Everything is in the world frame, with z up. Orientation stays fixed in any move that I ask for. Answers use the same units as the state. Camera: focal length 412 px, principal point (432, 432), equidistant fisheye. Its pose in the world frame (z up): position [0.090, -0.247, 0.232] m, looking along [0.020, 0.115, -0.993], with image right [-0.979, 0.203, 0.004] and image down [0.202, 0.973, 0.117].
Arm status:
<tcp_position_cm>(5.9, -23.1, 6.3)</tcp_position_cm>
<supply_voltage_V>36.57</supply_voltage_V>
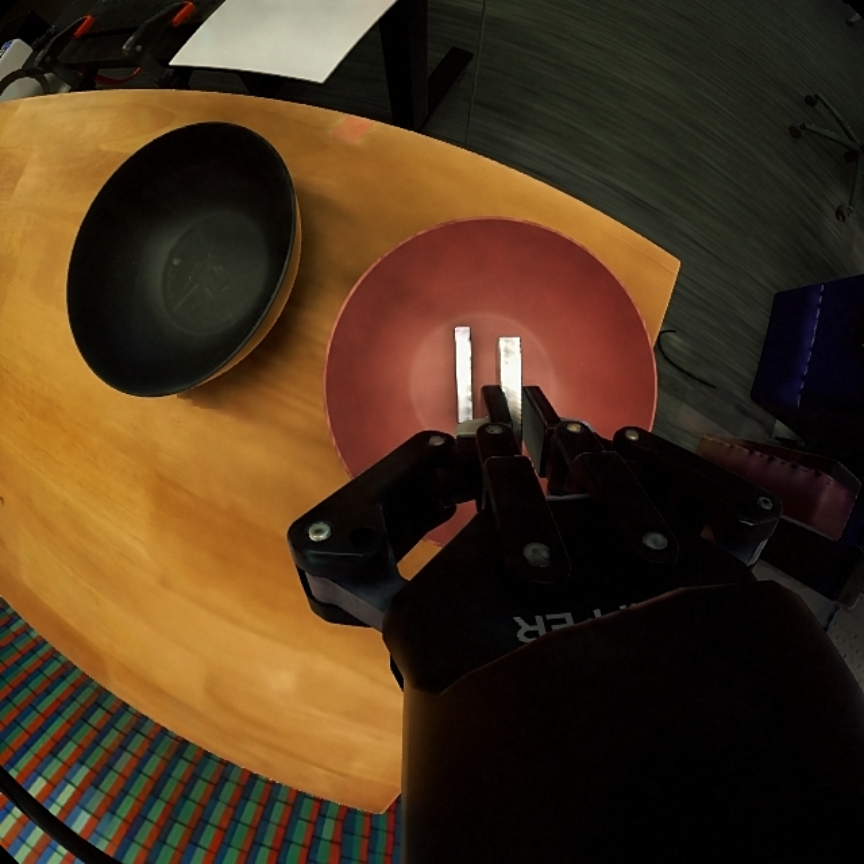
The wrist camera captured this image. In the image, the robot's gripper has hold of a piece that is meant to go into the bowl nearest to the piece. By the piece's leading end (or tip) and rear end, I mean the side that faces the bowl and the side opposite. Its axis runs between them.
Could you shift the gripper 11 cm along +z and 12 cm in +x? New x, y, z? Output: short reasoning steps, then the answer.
Now at (5.9, -23.1, 6.3)
Move by (12.0, 0.0, 11.0)
x: 5.9 + 12.0 = 17.9
y: -23.1 + 0.0 = -23.1
z: 6.3 + 11.0 = 17.3
So: (17.9, -23.1, 17.3)
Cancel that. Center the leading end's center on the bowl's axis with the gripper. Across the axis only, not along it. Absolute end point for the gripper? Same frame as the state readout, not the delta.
(5.7, -24.0, 6.3)
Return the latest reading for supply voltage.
36.57 V
